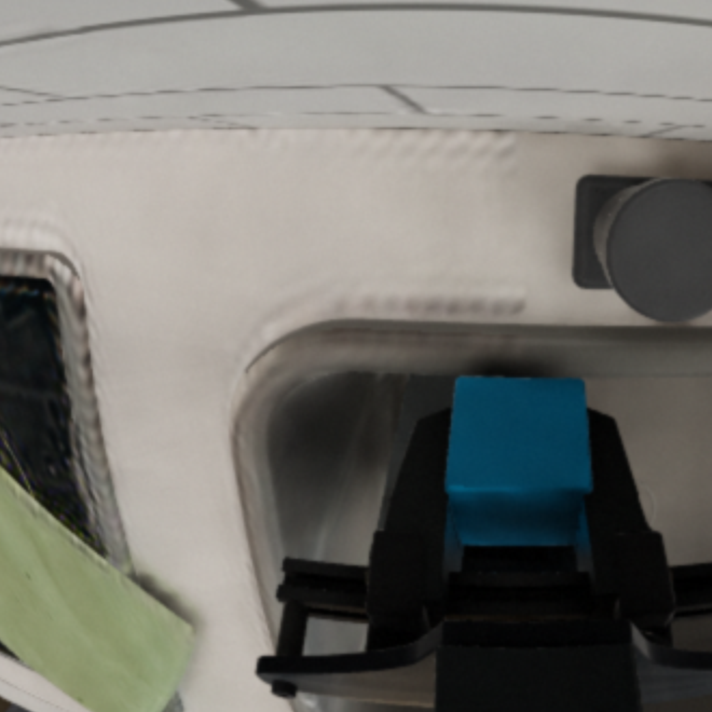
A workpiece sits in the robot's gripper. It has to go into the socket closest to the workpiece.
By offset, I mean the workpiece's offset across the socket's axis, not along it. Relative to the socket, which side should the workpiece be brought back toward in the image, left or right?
Left
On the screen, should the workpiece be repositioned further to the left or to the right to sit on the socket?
It should be repositioned further to the left.
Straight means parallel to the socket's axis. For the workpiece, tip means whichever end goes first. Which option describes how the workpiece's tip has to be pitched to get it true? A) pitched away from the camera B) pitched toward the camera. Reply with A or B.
B
